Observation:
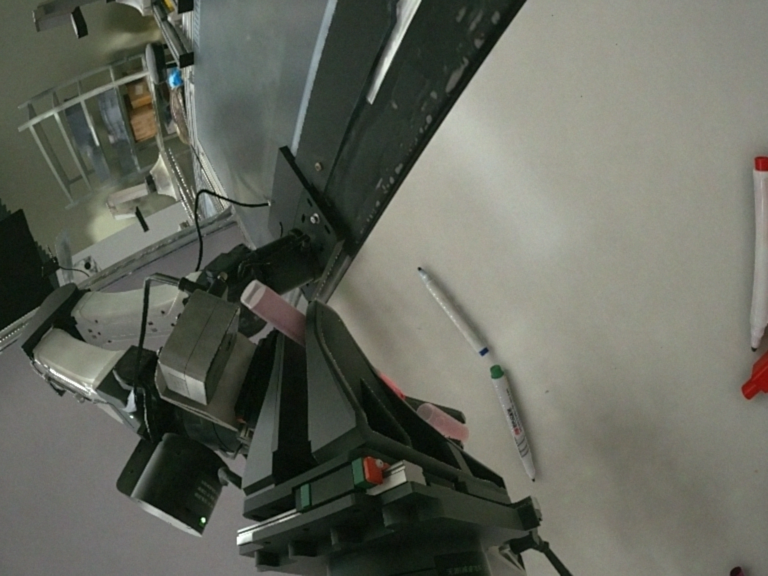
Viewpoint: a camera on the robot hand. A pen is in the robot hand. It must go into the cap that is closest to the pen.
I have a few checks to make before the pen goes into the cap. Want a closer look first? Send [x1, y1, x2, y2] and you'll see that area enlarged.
[370, 350, 470, 450]
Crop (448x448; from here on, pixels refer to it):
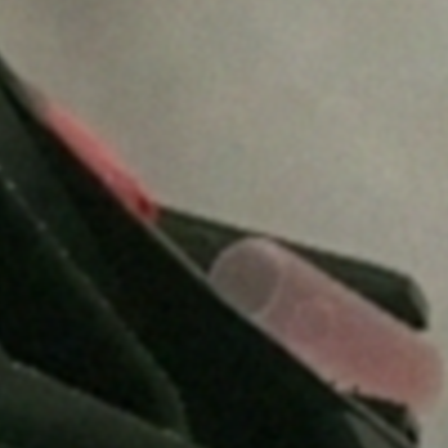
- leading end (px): (151, 220)
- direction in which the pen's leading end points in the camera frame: [0.64, 0.58, 0.51]
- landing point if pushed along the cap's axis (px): (217, 263)
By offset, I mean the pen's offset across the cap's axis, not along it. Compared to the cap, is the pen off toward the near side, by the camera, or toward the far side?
Toward the far side, 5.9 mm.
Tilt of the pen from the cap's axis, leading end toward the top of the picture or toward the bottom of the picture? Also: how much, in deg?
Unclear from this view: somewhere between 9.0 degrees up and 23.0 degrees down. I'd look again from closer, or from another side.
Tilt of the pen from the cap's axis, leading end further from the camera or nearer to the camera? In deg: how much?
Can't tell exactly from this view: somewhere between 22.0 degrees nearer and 11.0 degrees further. A closer look or another angle would help.
